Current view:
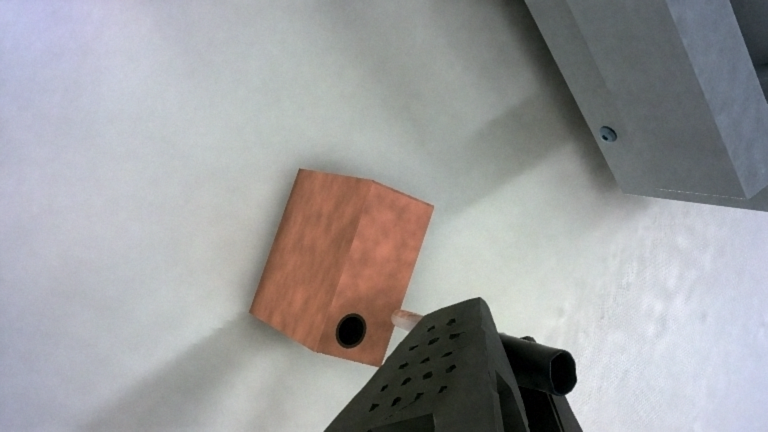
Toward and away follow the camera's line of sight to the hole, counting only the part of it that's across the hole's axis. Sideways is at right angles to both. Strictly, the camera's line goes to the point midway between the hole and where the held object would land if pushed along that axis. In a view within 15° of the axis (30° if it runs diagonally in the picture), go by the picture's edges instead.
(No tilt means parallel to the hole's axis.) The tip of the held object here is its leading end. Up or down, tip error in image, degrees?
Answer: Down 4.5°
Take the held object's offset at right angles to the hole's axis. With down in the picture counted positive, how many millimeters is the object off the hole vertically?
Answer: -6 mm
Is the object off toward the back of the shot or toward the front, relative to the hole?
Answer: Toward the back
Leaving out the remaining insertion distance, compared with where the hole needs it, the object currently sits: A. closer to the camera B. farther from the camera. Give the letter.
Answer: B
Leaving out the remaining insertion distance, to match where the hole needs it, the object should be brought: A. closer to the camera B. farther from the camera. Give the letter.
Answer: A
